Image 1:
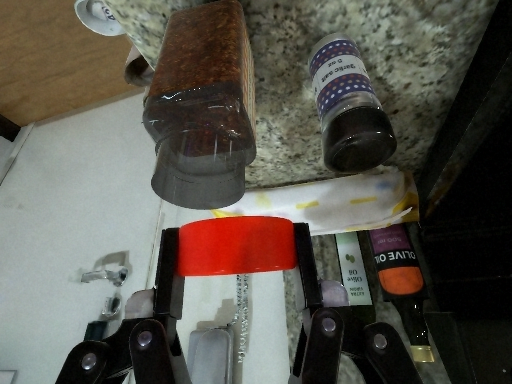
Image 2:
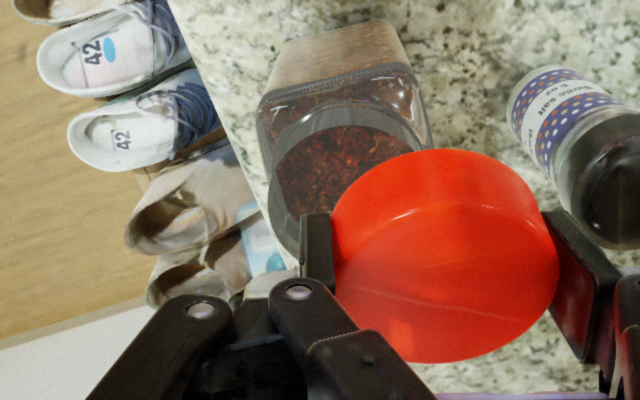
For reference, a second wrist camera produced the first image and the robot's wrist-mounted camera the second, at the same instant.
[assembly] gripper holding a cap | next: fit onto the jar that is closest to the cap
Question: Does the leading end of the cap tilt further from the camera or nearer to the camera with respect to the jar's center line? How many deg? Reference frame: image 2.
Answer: Nearer, 14°

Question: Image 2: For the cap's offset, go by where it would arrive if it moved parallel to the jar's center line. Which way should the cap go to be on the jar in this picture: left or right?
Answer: left

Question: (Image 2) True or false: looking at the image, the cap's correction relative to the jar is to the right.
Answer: False
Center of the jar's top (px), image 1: [199, 190]
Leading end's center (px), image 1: [237, 226]
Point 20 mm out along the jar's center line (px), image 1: [196, 223]
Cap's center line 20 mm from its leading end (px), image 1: [238, 268]
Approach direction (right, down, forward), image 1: [-0.02, -0.87, 0.50]
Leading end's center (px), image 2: [430, 234]
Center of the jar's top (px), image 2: [350, 205]
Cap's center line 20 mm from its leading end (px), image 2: [443, 289]
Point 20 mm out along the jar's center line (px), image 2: [351, 236]
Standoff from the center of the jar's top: 22.5 mm
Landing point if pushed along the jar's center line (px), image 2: [420, 199]
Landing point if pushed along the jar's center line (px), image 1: [237, 188]
